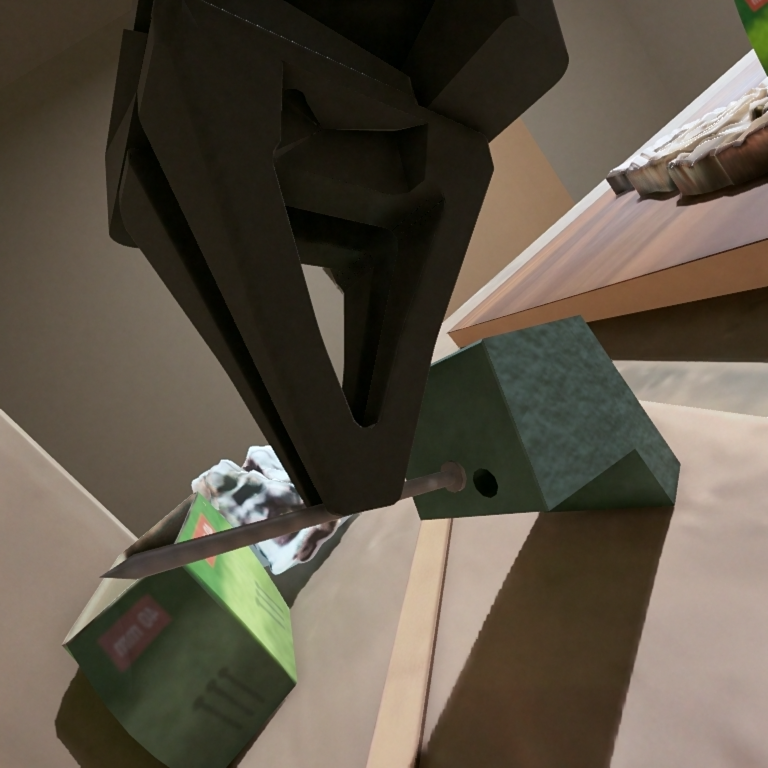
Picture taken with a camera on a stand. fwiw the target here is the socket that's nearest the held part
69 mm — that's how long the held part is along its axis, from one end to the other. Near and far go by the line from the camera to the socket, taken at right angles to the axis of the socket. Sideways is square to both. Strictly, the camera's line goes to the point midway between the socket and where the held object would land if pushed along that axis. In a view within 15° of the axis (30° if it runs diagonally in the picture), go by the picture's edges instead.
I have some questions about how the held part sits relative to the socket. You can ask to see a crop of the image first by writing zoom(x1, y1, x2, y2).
zoom(390, 420, 540, 570)
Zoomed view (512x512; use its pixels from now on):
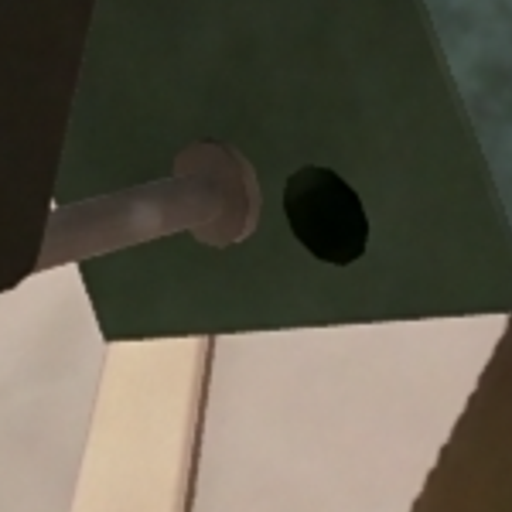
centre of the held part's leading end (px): [221, 190]
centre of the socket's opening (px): [324, 215]
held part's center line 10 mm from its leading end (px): [110, 222]
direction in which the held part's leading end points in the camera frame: [0.78, -0.07, 0.62]
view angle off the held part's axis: 46 deg
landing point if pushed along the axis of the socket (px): [327, 135]

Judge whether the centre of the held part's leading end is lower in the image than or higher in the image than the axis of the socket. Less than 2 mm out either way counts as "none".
higher

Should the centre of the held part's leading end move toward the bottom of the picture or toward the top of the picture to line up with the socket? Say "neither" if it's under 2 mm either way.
down

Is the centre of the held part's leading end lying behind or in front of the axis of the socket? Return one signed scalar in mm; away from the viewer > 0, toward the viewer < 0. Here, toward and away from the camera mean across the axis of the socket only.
-4.2

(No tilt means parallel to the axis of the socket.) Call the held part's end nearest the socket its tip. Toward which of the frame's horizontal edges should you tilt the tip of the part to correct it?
Toward the top edge

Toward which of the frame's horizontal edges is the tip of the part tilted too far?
Toward the bottom edge
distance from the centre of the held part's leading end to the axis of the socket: 6.3 mm
